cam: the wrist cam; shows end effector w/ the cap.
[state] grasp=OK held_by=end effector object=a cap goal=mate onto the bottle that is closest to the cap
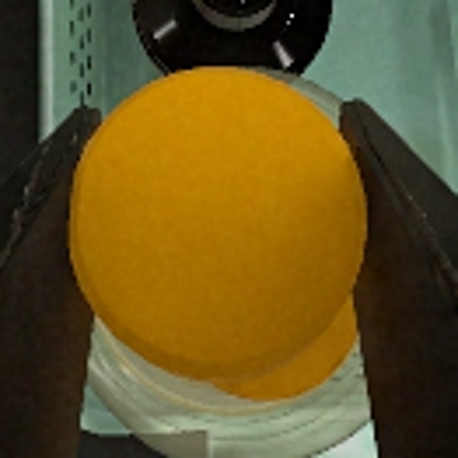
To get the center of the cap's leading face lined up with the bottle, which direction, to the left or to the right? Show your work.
Leading end at (219, 232), bottle at (267, 295)
Gap along the axis ≈ 33.1 mm
Pushed straight on, it lands at (213, 223)
Its miss has a component of 54.0 px to the left
Scale that way ≈ 6.68 px/mm
Offset = 54.0 / 6.68 = 8.1 mm
Final answer: right

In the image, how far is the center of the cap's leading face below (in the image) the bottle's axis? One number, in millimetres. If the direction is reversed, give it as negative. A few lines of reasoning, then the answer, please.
Leading end at (219, 232), bottle at (267, 295)
Gap along the axis ≈ 33.1 mm
Pushed straight on, it lands at (213, 223)
Its miss has a component of 72.1 px toward the top of the picture
Scale that way ≈ 7.12 px/mm
Offset = 72.1 / 7.12 = 10.1 mm
Final answer: -10.1

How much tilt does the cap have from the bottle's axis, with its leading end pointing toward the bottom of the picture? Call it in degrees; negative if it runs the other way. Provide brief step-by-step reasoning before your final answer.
Leading end at (219, 232)
10 mm back along its center line: (217, 218)
If it were straight, that would be at (221, 236)
The difference has a component of 18.5 px toward the top of the picture
At about 9.42 px/mm, that's 18.5 / 9.42 = 2.0 mm
Its rear end leans asin(2.0 / 10) = 12° that way, so its leading end points toward the bottom of the picture
Final answer: 12
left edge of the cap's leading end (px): (84, 234)
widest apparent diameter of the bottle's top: 198 px
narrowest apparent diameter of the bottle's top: 182 px
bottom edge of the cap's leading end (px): (219, 383)
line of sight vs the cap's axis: 9°
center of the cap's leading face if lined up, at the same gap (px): (288, 323)
